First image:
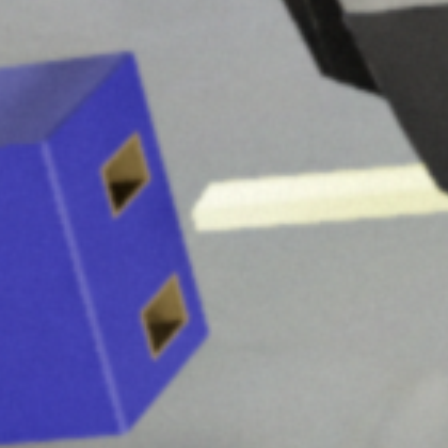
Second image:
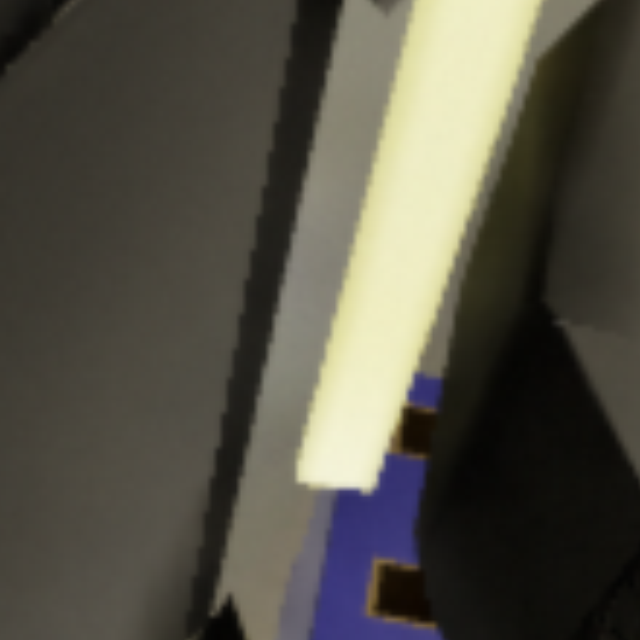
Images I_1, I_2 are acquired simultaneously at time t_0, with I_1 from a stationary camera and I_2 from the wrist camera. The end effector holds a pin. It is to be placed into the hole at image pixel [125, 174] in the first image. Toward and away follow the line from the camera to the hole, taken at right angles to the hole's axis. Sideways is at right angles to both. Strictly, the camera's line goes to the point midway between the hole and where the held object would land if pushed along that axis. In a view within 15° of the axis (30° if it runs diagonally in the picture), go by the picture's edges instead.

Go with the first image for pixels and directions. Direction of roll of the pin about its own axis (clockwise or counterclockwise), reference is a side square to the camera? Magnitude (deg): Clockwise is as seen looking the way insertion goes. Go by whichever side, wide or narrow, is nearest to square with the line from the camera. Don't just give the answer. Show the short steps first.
Across its leading end, its midline runs from (201, 197) to (207, 216)
Square to the camera, that would run from (203, 196) to (205, 217)
So it's rolled about 27° counterclockwise
Answer: counterclockwise, 27°

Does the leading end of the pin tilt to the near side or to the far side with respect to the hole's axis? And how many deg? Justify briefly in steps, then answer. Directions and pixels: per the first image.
Leading end at (204, 206)
10 mm back along its center line: (308, 198)
If it were straight, that would be at (307, 195)
The difference has a component of 0.6 px to the far side
At about 4.51 px/mm, that's 0.6 / 4.51 = 0.1 mm
Its back end leans asin(0.1 / 10) = 1° that way, so its leading end points to the near side
Answer: near side, 1°

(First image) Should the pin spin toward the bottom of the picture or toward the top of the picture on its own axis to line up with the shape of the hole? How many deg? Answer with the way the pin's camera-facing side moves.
up, 6°

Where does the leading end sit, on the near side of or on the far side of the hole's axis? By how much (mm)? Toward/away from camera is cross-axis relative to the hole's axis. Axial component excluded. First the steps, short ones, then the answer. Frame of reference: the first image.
The first image: leading end at (204, 206), hole at (125, 174)
The second image: leading end at (335, 475), hole at (429, 597)
Let g be the gap along the axis, d the offset away from the first image's camera, and s the offset downward in the first image
s ≈ 3.6 mm
In the first image it looks 6.6 mm out along the axis: 0.9 g + 0.43 d = 6.6
In the second image it looks -10.2 mm across the axis (right is positive): -1.0 d + 0.03 s = -10.2
Solving: g = 2.4 mm, d = 10.3 mm
Answer: far side, 10.3 mm

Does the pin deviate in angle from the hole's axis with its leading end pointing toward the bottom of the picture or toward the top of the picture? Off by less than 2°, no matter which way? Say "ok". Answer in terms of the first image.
ok

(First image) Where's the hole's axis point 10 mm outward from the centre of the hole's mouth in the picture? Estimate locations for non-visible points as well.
(230, 162)

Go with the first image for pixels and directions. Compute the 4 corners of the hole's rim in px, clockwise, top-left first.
(135, 136), (147, 178), (115, 213), (103, 170)

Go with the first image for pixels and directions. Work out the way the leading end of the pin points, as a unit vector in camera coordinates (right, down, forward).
[-0.86, 0.05, 0.51]

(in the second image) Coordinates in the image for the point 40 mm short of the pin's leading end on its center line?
(460, 56)

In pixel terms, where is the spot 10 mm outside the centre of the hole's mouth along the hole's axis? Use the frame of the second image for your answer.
(462, 536)

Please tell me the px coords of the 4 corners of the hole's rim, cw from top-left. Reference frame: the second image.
(381, 562), (483, 582), (477, 633), (373, 613)

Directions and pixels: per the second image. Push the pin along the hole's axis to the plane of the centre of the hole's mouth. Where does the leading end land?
(330, 491)

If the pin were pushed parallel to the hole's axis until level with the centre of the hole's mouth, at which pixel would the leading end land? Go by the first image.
(179, 209)

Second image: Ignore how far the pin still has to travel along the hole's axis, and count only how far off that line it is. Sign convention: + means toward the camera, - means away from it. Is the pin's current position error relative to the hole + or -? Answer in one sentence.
The error is -.
